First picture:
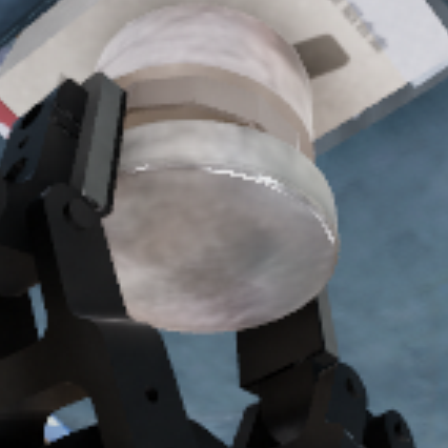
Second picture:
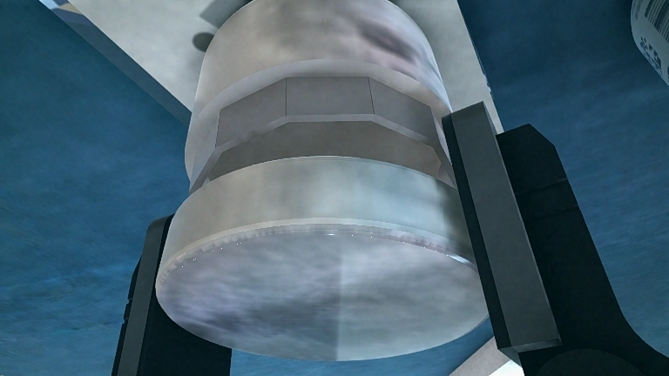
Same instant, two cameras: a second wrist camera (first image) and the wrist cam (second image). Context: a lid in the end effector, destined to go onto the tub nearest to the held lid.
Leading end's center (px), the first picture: (196,215)
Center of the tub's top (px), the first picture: (185,193)
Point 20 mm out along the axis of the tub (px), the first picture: (173,263)
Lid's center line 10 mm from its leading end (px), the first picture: (193,253)
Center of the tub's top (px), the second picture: (327,211)
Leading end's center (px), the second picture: (328,251)
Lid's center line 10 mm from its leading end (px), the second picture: (328,301)
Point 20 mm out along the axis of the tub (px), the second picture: (332,308)
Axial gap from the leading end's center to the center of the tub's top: 7 mm
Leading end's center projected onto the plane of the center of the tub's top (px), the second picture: (327,221)
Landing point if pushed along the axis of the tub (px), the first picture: (200,192)
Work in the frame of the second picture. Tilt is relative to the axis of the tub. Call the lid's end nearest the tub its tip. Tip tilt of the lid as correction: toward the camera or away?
As correction, the tip should be tilted 2° away from the camera.
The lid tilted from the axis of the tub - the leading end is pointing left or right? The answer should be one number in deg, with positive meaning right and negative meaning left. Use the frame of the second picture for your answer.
4
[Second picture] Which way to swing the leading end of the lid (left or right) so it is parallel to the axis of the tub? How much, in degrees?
Left, 4°
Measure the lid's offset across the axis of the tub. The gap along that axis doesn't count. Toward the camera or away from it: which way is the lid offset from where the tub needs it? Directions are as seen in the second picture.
Away
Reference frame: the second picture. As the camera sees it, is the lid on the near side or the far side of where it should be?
the far side
